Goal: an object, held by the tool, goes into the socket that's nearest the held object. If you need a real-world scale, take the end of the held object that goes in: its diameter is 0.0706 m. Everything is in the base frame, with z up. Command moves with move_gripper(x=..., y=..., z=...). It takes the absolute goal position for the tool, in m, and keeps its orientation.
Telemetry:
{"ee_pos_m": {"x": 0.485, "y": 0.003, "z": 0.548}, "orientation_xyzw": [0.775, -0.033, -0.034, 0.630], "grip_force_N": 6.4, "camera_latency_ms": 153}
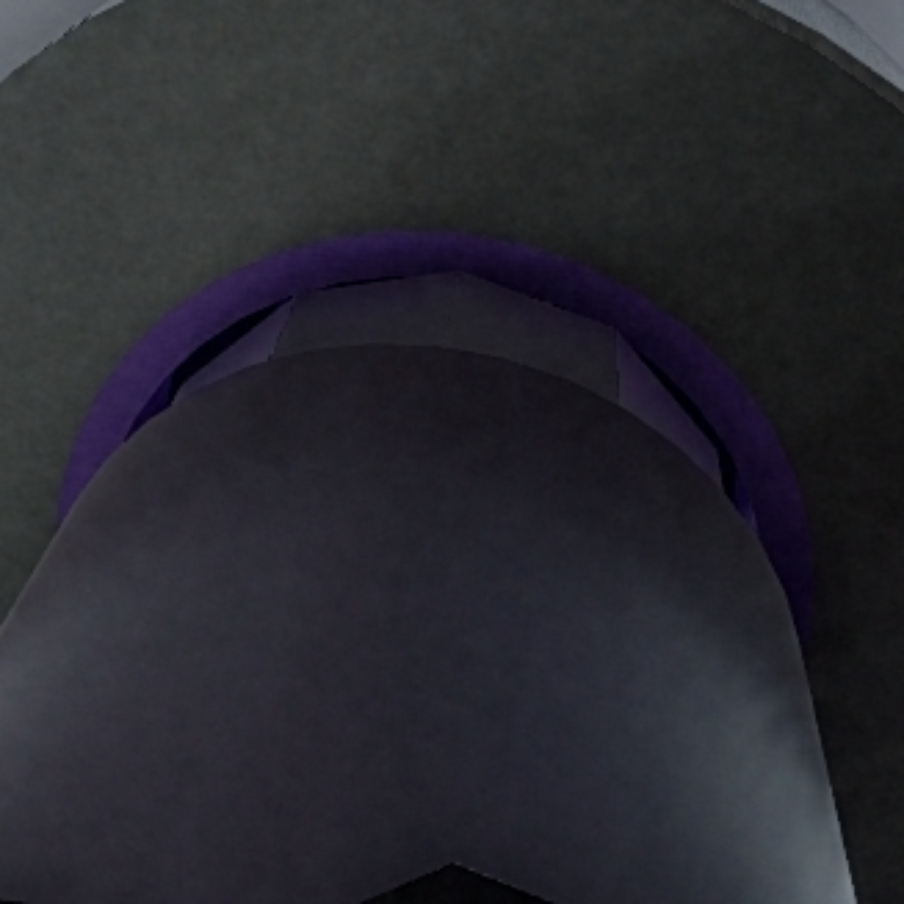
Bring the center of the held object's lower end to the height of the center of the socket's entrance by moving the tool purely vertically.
move_gripper(x=0.485, y=0.003, z=0.545)
